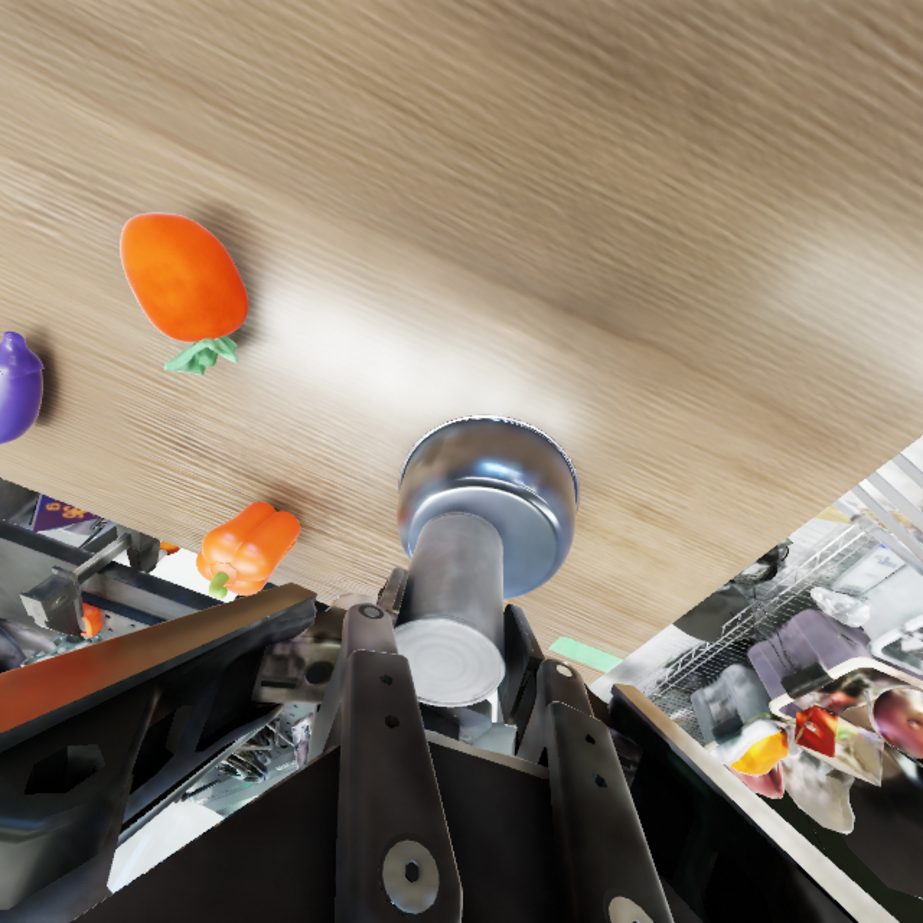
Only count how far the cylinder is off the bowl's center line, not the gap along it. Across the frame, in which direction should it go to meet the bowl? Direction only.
right

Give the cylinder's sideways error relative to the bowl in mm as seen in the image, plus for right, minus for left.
-10.9 mm

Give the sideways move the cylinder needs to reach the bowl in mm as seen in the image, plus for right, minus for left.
+10.9 mm

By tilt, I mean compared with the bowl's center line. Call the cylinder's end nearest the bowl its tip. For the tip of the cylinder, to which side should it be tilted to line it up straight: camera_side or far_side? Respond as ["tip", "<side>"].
["tip", "camera_side"]

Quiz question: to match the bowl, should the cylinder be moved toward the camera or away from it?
Away from it

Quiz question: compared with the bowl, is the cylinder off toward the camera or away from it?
Toward it
